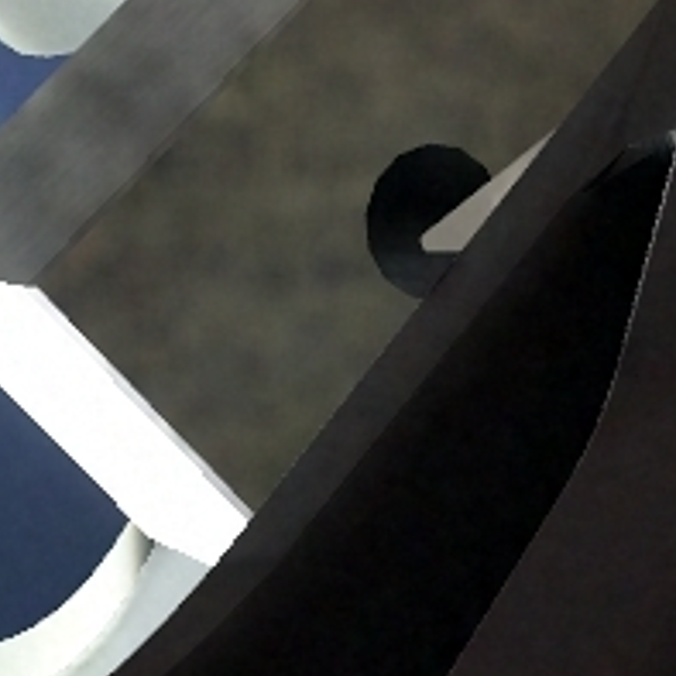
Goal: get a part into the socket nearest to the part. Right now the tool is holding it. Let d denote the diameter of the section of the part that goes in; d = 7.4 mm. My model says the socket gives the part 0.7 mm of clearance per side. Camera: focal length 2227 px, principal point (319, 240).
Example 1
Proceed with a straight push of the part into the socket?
No. Tilt the part's tail end 12.2 deg down in the image, pivoting on its leading end. Shift the part 1.1 mm up in the image and 1.9 mm away from the camera. Then push it straight in.

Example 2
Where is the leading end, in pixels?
(429, 242)

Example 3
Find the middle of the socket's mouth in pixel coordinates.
(435, 222)

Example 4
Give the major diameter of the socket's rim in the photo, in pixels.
156 px

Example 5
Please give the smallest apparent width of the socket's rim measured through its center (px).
136 px

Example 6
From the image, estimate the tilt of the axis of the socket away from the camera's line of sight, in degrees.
28.9 deg

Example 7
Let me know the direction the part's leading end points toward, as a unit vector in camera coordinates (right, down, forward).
[-0.42, 0.17, 0.89]

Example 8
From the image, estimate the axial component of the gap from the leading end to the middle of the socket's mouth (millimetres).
2.9 mm

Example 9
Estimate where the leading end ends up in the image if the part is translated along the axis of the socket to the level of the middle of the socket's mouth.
(403, 239)

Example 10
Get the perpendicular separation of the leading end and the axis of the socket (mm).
2.2 mm
